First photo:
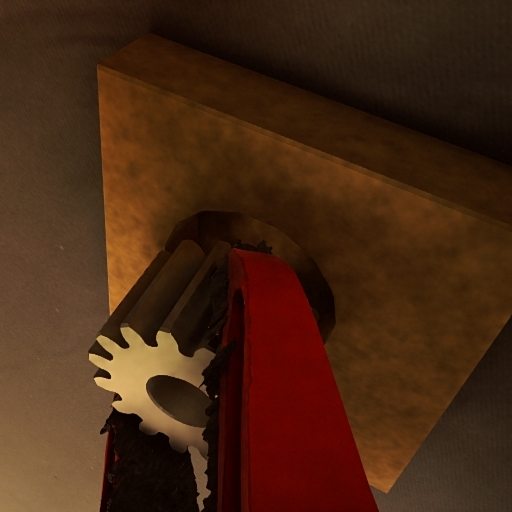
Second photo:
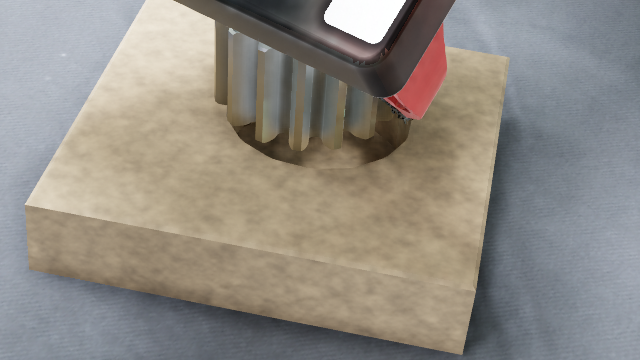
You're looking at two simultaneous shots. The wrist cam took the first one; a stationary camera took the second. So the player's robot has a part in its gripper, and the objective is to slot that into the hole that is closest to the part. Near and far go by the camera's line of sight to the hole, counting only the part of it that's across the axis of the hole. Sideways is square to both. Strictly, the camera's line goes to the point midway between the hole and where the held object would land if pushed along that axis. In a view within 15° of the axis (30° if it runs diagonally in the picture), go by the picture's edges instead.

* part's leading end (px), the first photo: x=232, y=312
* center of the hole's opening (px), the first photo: x=245, y=290
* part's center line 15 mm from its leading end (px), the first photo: x=204, y=362
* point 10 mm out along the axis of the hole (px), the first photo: x=225, y=320
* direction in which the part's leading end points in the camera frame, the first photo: [0.36, -0.63, 0.69]
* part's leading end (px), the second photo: x=306, y=91
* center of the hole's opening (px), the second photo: x=319, y=111
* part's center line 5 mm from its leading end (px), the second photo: x=307, y=74
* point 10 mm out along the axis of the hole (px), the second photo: x=322, y=75
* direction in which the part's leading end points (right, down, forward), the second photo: [-0.06, 0.74, 0.67]
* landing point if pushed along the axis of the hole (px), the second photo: x=304, y=107
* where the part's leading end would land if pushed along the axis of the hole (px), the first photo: x=241, y=299
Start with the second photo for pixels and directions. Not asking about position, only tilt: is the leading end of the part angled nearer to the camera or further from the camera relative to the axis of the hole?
further
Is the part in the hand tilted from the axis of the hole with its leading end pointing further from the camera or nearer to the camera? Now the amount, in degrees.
further, 4°
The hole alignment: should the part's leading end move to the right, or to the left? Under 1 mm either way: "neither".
right
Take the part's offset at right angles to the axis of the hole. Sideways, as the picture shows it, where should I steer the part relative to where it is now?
Further right
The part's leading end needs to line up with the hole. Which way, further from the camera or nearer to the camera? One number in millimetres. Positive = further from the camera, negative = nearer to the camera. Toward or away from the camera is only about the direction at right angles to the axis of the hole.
-1.1
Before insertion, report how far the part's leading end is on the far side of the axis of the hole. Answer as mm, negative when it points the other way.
1.1
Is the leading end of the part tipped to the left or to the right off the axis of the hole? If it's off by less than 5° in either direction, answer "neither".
neither
